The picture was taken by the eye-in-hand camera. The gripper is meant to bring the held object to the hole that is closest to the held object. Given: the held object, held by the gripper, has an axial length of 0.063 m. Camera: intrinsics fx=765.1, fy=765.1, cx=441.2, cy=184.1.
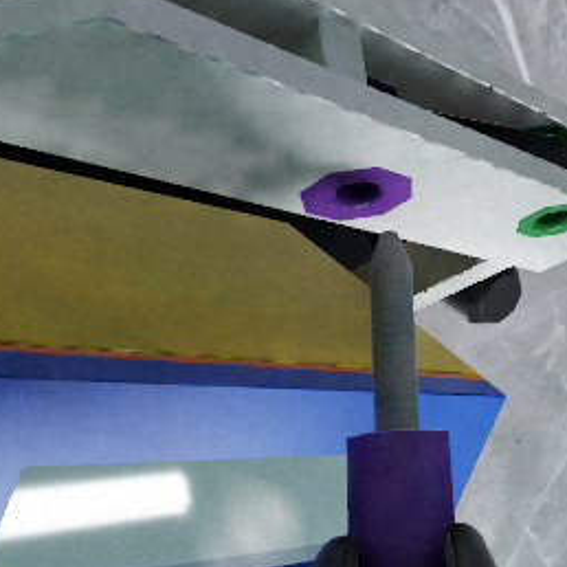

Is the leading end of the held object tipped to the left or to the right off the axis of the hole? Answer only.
right
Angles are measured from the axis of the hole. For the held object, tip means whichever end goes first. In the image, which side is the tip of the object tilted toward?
Right
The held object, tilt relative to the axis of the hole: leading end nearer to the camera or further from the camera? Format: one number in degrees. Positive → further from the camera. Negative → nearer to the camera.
-2
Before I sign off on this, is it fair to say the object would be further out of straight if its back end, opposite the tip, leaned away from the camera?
Yes
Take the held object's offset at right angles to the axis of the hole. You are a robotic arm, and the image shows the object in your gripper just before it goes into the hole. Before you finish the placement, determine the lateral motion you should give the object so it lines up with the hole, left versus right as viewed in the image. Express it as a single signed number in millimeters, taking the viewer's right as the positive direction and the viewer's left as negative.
-4 mm
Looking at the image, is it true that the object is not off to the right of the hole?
No
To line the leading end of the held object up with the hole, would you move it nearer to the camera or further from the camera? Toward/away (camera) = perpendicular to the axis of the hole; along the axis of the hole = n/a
further
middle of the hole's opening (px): [357, 195]
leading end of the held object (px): [388, 232]
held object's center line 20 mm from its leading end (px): [395, 371]
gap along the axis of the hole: 9 mm
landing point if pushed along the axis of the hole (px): [380, 180]
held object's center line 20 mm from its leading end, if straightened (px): [409, 368]
